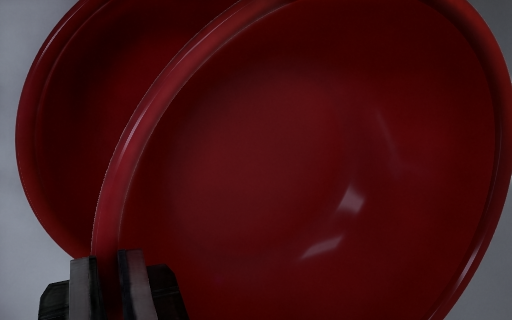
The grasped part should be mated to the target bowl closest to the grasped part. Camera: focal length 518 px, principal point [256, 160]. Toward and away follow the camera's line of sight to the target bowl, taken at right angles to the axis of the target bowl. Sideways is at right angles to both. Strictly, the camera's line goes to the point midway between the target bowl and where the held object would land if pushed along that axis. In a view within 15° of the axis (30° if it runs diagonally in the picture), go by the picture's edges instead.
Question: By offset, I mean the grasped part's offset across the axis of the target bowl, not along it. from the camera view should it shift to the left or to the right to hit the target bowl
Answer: to the left
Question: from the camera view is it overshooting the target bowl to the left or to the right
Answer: to the right
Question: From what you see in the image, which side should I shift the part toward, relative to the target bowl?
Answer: The left
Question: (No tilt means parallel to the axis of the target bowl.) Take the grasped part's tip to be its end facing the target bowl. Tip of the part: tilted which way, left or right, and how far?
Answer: 4.8° to the left
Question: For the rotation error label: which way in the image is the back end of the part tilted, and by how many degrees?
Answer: Right, 4.8°
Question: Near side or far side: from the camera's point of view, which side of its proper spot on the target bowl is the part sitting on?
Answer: Far side
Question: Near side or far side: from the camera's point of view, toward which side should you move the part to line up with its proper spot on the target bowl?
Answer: Near side
